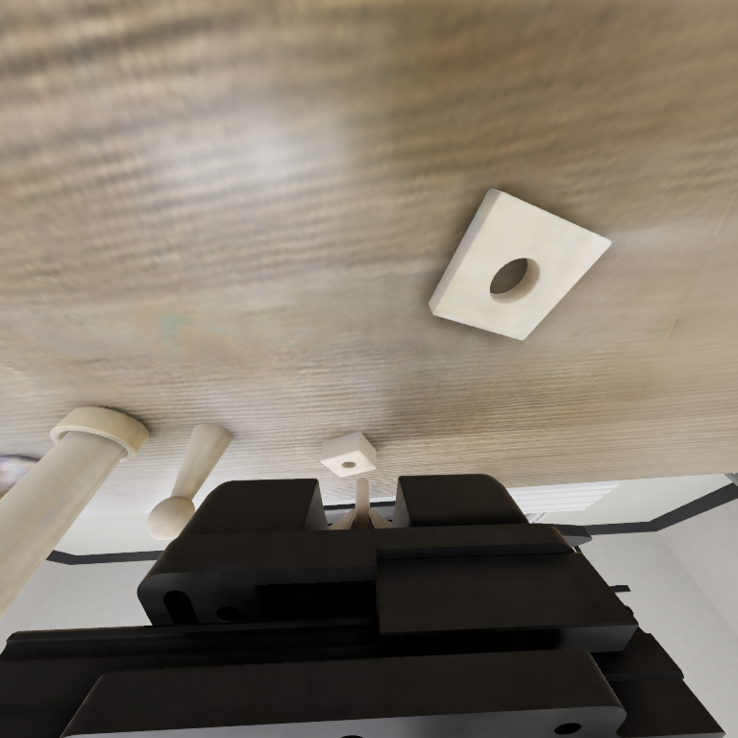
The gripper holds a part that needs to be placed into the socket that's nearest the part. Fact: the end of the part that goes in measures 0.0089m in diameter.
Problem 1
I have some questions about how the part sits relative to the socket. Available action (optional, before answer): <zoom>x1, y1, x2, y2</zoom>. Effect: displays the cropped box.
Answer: <zoom>330, 440, 430, 540</zoom>
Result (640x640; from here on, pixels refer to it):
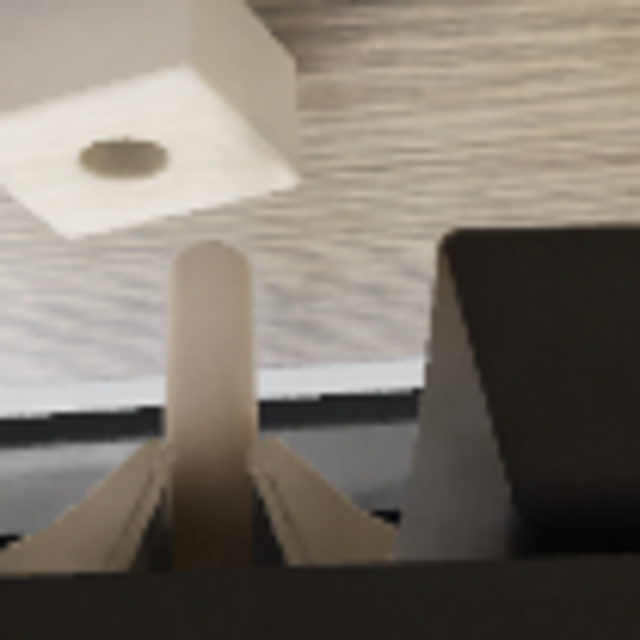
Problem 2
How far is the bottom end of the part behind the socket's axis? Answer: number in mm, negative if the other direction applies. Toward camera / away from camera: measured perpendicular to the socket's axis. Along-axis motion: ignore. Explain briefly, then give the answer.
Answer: Leading end at (210,271), socket at (124,162)
Gap along the axis ≈ 11.1 mm
Pushed straight in, it lands at (209,168)
Its miss has a component of 6.5 px away from the viewer
Scale that way ≈ 4.3 px/mm
Offset = 6.5 / 4.3 = 1.5 mm
Final answer: 1.5
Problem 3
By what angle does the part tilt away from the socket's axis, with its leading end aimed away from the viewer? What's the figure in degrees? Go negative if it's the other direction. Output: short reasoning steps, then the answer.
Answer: If it were straight, the part would be seen about 67° from end-on
It's seen about 46° from end-on
Its rear end leans 67 - 46 = 21° toward the viewer, so its leading end points away from the viewer
Final answer: 21
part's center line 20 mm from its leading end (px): (209,442)
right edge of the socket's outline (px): (169,162)
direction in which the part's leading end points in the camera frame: [-0.02, -0.36, 0.93]
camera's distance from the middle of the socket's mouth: 18.3 cm
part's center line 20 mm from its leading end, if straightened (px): (211,485)
